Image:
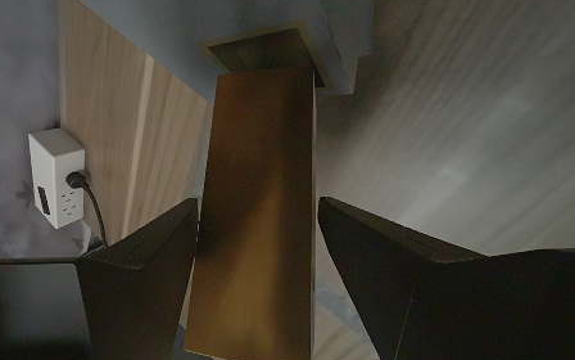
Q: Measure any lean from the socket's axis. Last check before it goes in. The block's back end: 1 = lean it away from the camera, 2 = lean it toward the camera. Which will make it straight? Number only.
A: 1

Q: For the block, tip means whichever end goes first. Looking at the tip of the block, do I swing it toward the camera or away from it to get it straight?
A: Toward

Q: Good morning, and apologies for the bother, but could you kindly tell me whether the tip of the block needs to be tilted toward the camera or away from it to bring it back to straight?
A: Toward

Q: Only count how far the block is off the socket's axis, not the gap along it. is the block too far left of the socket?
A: no

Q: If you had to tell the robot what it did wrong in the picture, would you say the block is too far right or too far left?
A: I'd say it's too far right.

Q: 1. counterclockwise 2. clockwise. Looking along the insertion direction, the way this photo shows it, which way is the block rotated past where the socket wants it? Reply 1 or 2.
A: 2

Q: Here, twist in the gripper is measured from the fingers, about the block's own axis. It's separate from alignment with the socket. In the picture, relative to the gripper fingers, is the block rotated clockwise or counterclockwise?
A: It's rotated counterclockwise.

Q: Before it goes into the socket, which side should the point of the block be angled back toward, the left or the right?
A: It should be angled back toward the right.

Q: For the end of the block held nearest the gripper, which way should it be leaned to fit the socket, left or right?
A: left

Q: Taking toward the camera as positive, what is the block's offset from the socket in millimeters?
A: -8.9 mm
